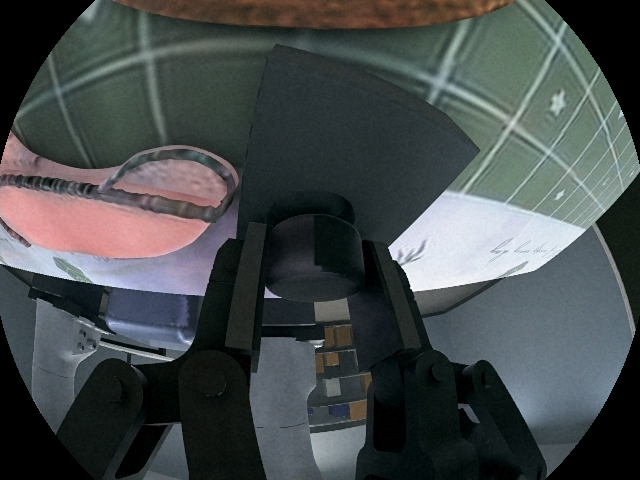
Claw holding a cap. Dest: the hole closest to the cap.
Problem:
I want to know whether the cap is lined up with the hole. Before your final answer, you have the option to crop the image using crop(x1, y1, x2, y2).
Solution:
crop(240, 140, 410, 310)
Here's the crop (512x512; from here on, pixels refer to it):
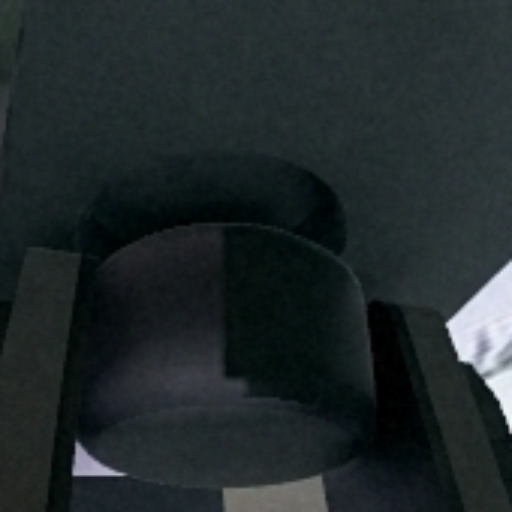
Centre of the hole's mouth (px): (212, 249)
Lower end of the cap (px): (223, 298)
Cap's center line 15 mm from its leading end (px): (224, 428)
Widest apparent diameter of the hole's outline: 274 px
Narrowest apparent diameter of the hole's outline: 171 px
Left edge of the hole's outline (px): (77, 262)
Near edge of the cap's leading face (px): (216, 212)
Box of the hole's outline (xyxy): [74, 149, 347, 321]
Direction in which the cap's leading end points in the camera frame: [-0.02, -0.85, 0.52]
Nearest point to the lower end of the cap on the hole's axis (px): (216, 297)
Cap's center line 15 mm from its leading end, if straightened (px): (236, 426)
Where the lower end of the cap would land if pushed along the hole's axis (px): (219, 250)

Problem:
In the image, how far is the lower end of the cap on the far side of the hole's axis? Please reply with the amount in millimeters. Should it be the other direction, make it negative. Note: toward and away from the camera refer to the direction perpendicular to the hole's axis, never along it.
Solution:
0.3

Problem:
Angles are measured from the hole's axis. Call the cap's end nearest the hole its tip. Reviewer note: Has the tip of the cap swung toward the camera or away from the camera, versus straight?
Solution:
The tip has swung 2° toward the camera.

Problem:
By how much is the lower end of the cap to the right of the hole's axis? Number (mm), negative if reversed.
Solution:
0.8

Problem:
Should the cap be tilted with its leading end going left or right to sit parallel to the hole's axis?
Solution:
Left

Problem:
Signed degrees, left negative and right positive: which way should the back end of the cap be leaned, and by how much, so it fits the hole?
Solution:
+4°
